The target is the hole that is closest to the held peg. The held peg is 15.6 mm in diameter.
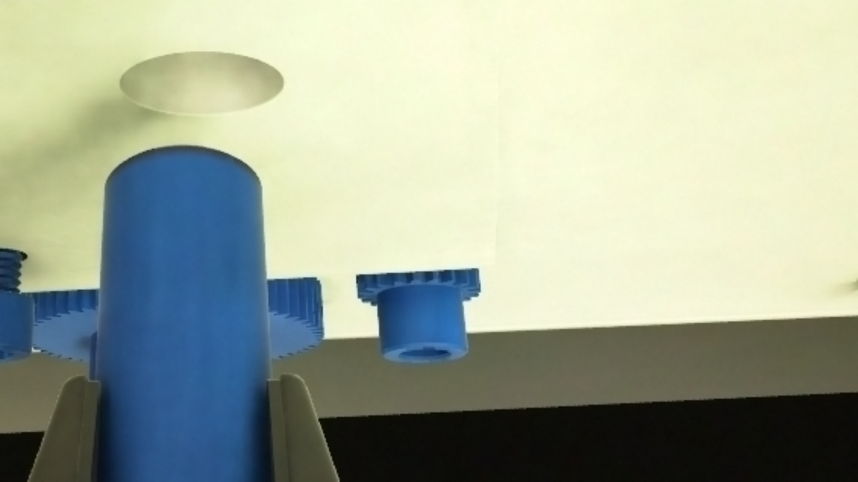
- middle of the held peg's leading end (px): x=183, y=188
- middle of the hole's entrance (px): x=201, y=86
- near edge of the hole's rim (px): x=201, y=52
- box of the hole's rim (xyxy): [120, 53, 283, 116]
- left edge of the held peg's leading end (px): x=104, y=188
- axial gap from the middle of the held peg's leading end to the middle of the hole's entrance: 12 mm
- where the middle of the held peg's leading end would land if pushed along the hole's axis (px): x=182, y=75

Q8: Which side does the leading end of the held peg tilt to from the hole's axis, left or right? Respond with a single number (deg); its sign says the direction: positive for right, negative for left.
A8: 0

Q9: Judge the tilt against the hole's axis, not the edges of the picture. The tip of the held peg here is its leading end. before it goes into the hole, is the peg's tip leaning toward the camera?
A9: no

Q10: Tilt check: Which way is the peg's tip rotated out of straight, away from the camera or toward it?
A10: The tip is rotated 16° away from the camera.

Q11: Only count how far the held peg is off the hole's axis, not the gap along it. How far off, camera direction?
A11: 3 mm too close to the camera.

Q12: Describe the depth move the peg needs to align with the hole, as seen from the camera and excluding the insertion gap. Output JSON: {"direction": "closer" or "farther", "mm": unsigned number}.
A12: {"direction": "farther", "mm": 3}
